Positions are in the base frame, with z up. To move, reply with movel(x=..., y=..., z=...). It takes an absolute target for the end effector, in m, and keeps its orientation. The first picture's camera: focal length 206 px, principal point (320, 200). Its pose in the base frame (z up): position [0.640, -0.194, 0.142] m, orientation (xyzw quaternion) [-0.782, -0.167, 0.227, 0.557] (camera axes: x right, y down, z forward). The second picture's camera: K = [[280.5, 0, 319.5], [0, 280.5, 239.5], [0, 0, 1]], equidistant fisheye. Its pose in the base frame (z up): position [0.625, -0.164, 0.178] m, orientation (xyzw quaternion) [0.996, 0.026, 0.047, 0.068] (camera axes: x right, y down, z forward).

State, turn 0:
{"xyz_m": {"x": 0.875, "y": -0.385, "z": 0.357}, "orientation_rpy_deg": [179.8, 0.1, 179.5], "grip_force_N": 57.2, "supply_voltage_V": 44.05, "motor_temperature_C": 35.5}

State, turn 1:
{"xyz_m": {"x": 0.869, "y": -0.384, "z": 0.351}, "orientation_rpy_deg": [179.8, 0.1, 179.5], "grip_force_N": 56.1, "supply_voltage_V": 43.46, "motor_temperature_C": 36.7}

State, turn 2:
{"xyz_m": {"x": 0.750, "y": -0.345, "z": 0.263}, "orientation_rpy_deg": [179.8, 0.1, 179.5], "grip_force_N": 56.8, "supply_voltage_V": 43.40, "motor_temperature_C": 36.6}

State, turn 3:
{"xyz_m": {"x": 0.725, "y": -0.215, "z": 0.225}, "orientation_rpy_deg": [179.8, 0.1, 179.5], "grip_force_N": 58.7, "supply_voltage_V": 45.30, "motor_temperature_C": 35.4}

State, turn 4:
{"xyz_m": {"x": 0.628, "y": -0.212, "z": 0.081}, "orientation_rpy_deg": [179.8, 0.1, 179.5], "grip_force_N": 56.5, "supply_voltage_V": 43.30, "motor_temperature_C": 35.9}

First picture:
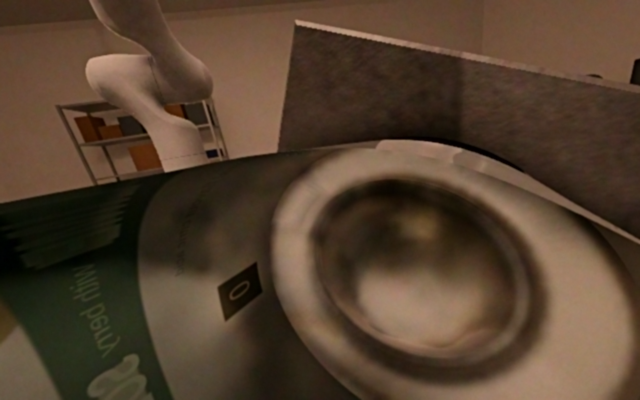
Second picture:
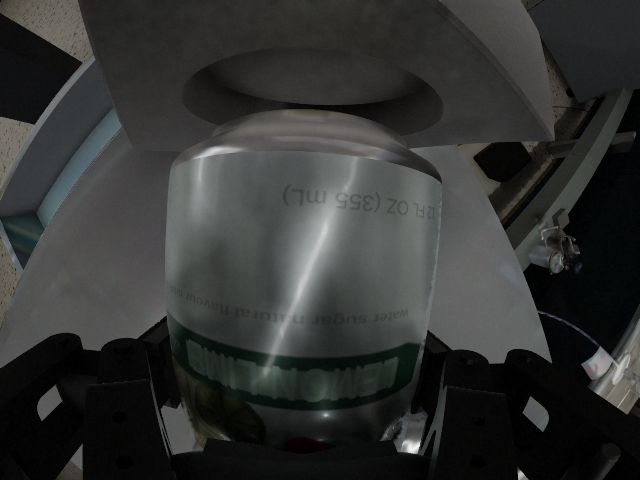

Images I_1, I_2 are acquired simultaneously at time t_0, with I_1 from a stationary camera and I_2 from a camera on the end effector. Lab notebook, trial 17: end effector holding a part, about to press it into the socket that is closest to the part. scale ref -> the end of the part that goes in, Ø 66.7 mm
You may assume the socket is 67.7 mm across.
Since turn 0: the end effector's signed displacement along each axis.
{"x": -0.247, "y": 0.173, "z": -0.276}

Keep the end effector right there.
movel(x=0.628, y=-0.212, z=0.081)

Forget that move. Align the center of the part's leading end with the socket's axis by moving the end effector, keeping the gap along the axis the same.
movel(x=0.628, y=-0.212, z=0.080)
